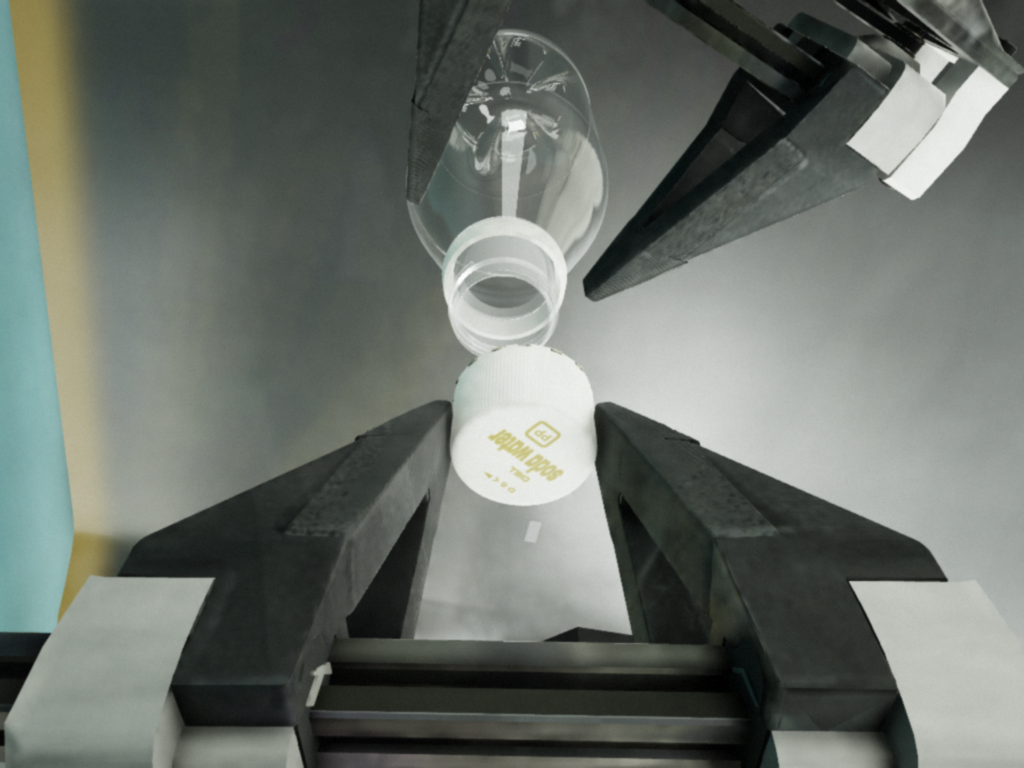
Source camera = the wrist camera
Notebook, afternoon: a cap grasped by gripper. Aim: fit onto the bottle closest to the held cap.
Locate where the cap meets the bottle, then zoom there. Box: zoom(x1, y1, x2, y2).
zoom(320, 190, 600, 470)
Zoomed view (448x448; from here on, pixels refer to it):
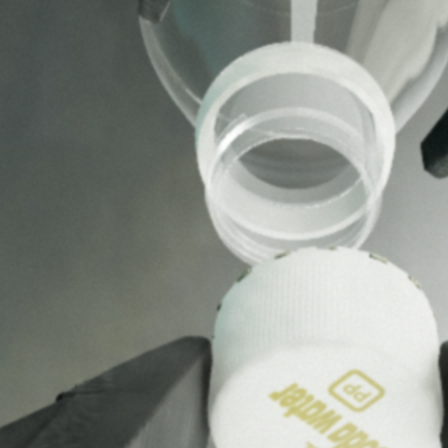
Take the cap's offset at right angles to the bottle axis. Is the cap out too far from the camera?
Yes
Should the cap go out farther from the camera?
No
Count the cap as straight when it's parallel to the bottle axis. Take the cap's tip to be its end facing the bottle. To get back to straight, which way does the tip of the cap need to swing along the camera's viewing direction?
Away from the camera
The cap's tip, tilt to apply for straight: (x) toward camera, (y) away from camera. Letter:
y
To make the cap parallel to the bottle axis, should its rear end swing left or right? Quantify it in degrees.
0 deg
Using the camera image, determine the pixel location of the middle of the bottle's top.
[292, 205]
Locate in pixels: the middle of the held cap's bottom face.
[325, 335]
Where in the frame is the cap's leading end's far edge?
[323, 417]
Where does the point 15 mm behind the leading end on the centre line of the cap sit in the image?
[325, 410]
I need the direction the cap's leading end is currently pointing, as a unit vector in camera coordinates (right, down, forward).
[0.01, -0.62, 0.78]
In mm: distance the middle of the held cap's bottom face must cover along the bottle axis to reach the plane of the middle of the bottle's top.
19.8 mm
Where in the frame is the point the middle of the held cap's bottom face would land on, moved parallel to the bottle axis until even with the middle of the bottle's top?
[324, 259]
